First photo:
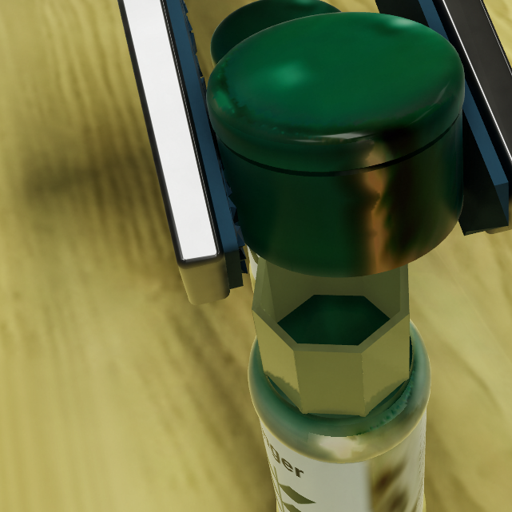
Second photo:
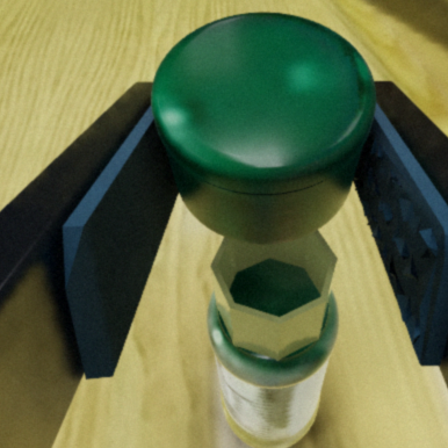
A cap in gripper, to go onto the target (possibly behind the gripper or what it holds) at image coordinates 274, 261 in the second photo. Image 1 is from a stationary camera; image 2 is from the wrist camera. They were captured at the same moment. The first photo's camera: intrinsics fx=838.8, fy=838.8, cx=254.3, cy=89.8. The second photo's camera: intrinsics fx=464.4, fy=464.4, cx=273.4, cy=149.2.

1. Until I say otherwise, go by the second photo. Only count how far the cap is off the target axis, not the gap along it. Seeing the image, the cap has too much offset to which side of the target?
The left
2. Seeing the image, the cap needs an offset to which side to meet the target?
The right
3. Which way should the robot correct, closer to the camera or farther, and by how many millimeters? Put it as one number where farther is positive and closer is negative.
-5 mm
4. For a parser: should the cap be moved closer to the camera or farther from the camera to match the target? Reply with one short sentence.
It should be moved closer to the camera.
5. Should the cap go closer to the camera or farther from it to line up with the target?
Closer
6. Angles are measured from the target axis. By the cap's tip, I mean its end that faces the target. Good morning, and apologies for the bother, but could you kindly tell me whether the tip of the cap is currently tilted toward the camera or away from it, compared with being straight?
Away
